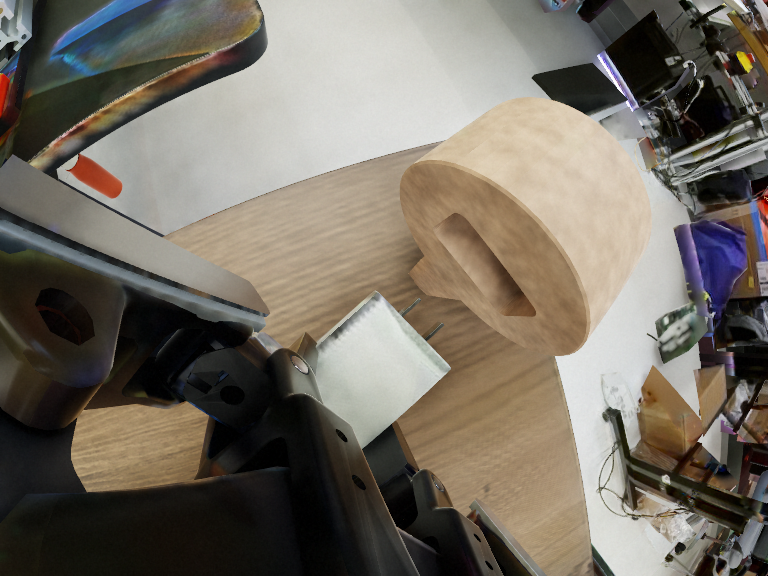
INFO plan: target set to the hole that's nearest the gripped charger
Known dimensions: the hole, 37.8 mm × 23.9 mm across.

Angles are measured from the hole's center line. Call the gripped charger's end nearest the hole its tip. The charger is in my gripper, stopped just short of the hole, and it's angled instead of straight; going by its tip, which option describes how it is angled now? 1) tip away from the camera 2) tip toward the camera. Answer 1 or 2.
2
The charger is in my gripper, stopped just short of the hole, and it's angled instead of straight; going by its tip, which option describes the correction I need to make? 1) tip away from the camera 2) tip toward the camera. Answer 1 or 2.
1
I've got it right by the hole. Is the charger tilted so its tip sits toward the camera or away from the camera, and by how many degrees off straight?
Tip toward the camera, 5.7°
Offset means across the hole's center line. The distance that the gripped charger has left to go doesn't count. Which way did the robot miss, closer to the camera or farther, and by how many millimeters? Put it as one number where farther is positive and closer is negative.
+25 mm
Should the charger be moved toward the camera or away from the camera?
toward the camera
